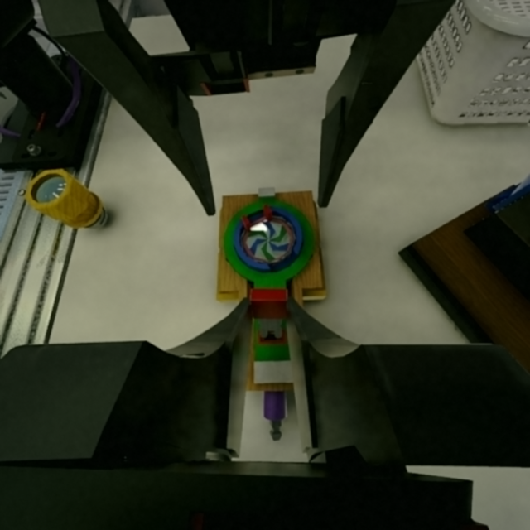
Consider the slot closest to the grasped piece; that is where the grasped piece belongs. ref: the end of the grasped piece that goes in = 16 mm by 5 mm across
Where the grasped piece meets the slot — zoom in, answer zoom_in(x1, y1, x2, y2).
zoom_in(210, 270, 340, 400)
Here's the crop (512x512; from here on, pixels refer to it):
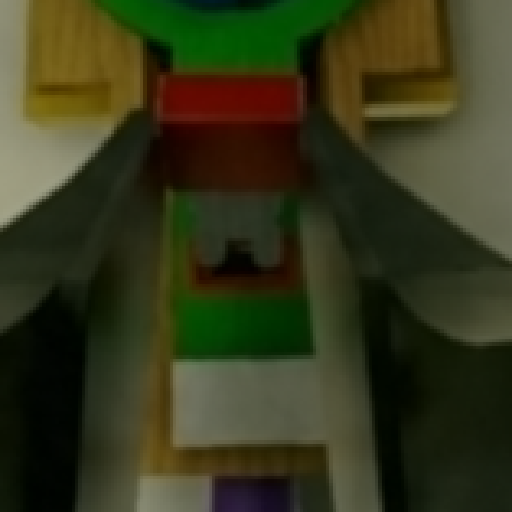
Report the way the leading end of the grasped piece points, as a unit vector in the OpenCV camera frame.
[0.05, 0.71, 0.71]
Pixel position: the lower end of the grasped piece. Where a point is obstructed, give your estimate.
[239, 260]
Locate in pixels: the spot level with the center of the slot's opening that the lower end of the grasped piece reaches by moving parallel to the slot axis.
[241, 261]
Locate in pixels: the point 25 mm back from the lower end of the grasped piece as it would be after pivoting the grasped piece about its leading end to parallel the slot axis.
[234, 259]
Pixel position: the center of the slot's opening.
[241, 262]
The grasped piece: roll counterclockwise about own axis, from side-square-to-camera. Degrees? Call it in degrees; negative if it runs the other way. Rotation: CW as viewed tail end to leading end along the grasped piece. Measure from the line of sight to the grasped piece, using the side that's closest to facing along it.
-5
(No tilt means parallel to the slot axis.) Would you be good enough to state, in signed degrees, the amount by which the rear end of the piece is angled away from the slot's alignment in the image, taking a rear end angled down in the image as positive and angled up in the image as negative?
-27°
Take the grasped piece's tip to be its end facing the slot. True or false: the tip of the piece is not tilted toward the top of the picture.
True
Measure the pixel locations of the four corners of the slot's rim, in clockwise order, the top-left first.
[199, 247], [283, 244], [285, 278], [199, 280]
